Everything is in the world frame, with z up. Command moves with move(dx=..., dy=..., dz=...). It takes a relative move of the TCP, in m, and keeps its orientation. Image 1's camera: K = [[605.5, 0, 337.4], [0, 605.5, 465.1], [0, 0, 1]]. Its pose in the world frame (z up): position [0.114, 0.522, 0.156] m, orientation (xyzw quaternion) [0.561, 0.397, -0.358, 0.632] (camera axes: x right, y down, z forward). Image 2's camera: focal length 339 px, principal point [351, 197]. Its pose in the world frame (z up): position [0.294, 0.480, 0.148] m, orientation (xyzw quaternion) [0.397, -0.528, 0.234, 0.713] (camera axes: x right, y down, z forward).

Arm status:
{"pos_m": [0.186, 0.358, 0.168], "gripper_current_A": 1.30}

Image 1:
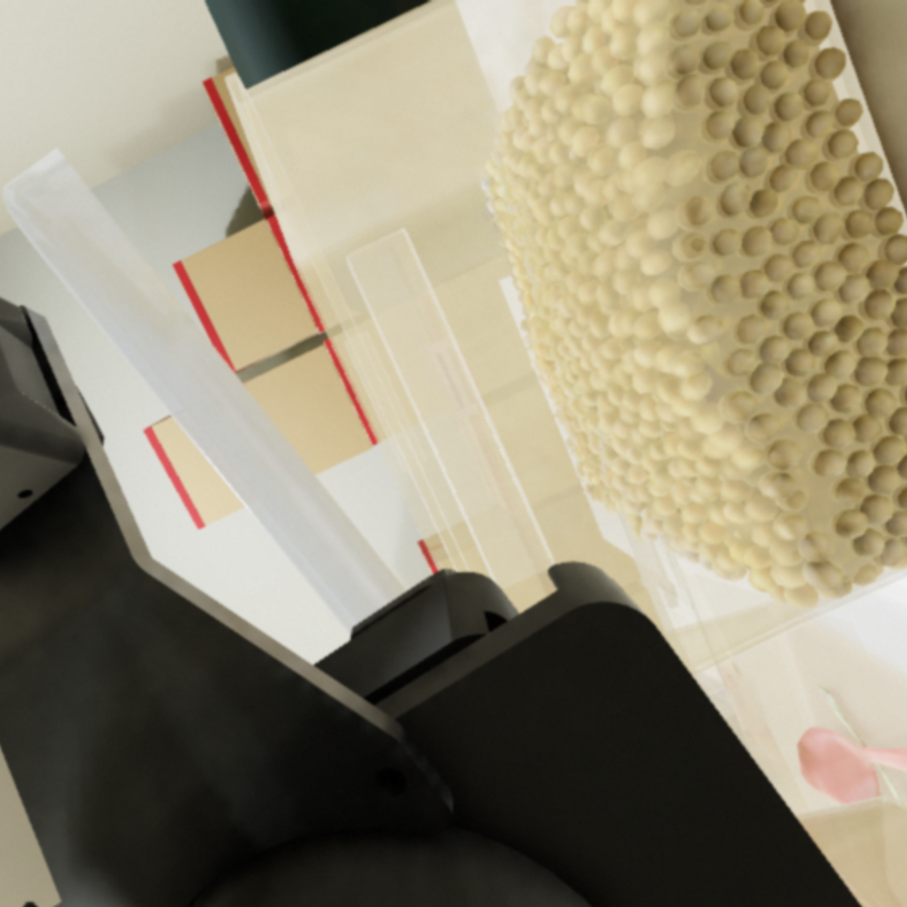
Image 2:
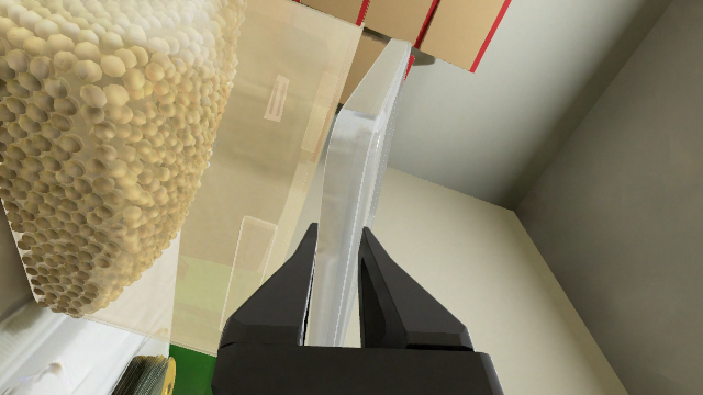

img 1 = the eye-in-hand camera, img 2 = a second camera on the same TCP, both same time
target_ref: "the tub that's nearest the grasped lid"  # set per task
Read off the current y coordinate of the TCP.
0.358
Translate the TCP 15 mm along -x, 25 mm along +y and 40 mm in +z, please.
move(dx=-0.015, dy=0.025, dz=0.040)
